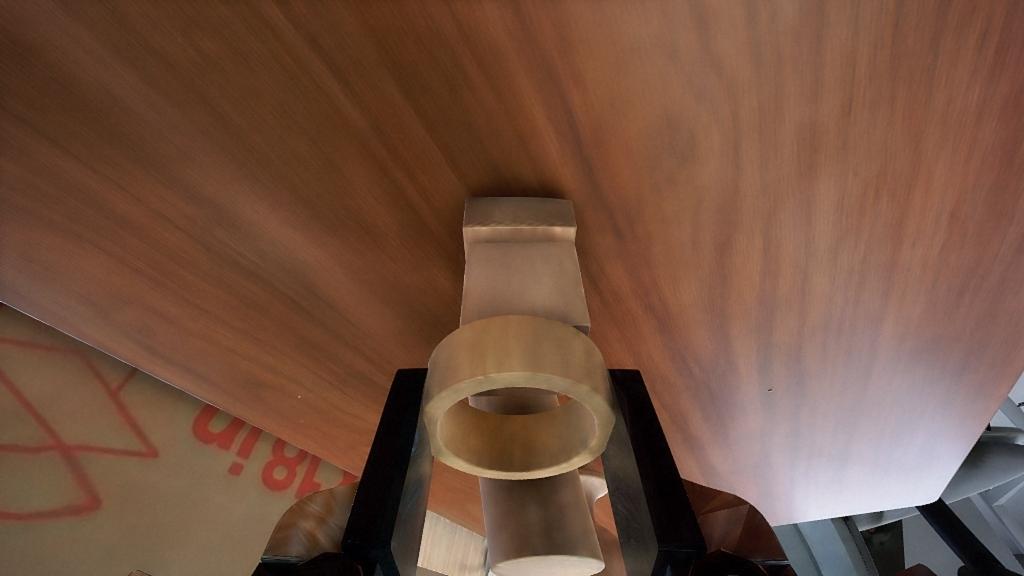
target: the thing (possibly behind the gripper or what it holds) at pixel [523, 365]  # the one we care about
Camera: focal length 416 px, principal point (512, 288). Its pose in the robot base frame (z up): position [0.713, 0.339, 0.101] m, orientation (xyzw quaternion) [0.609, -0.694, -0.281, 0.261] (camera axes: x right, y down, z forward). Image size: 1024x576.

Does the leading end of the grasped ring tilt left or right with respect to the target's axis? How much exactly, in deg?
0°
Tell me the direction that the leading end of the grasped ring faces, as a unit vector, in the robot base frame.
[-0.07, 0.00, -1.00]
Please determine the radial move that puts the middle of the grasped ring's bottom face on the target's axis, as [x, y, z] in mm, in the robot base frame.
[-0.1, -1.9, 0.0]
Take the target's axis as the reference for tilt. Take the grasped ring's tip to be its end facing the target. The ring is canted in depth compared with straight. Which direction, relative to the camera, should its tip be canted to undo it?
Toward the camera
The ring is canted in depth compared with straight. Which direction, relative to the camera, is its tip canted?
Away from the camera
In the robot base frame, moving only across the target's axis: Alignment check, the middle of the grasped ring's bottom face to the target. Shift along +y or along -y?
-y
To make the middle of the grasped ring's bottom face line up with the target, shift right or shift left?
Right
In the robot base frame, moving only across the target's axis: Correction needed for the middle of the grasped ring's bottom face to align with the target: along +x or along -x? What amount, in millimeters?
0.1 mm -x
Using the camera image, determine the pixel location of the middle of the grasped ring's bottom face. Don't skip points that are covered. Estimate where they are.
(516, 374)
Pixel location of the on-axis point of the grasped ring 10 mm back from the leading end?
(516, 412)
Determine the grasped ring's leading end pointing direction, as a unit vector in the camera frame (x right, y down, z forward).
[-0.01, -0.66, 0.76]
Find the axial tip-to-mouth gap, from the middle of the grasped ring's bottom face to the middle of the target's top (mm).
2.5
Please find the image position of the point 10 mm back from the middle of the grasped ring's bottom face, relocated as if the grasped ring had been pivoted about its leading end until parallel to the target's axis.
(517, 414)
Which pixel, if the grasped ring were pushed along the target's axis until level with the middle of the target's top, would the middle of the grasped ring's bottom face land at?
(515, 365)
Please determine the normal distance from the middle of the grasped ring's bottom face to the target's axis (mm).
1.9
